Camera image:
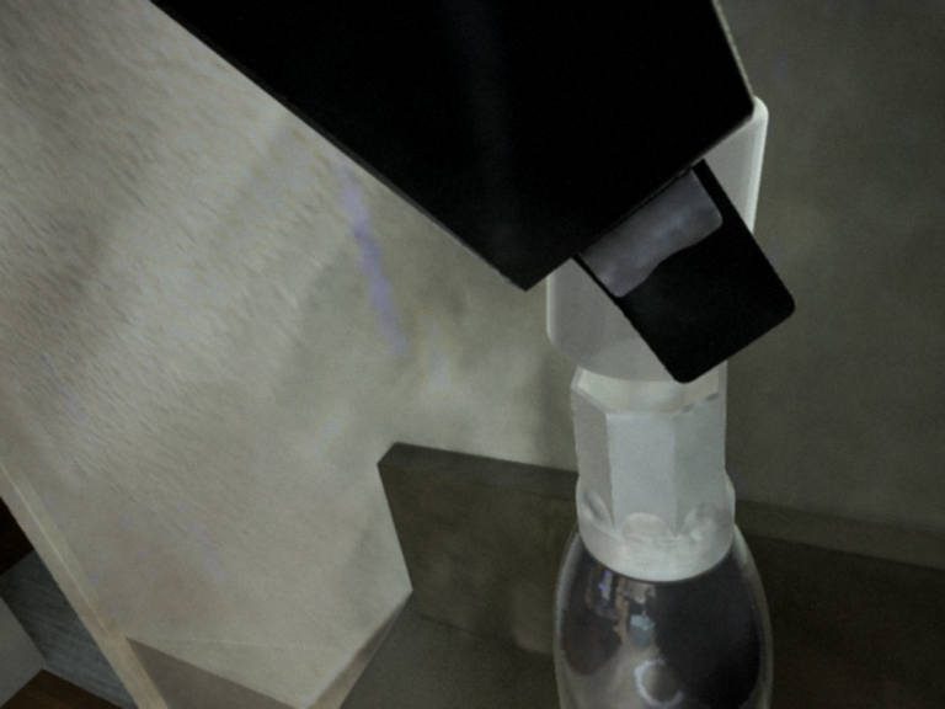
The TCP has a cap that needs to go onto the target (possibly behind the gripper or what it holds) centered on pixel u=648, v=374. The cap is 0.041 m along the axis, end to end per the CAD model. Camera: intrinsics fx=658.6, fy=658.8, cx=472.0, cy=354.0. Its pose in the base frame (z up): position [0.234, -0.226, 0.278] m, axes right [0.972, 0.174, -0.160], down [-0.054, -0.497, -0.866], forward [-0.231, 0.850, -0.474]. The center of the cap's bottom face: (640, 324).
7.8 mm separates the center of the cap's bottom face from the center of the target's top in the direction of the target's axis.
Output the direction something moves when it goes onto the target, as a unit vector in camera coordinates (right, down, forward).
[0.16, 0.87, 0.47]

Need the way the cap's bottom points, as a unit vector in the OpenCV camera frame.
[0.09, 0.81, 0.57]

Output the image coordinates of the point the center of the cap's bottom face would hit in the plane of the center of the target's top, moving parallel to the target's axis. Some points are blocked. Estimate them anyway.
(641, 359)

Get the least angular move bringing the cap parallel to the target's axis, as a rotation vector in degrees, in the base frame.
[-6, -5, 0]

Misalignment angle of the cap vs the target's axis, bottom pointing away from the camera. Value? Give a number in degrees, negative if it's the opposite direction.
6

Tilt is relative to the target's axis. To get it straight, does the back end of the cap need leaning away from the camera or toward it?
Away from the camera

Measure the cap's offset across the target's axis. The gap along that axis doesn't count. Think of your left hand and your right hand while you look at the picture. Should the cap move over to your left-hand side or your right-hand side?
It should move over to the right-hand side.

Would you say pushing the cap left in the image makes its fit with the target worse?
Yes

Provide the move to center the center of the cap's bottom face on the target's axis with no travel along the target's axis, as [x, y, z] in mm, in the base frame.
[0.9, -5.6, 0.0]

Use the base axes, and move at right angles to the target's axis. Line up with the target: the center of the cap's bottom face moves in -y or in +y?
-y

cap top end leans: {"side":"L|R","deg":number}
{"side":"R","deg":5}

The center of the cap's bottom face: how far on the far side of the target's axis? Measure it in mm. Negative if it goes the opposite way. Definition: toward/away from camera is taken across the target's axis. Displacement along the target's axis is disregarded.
5.6
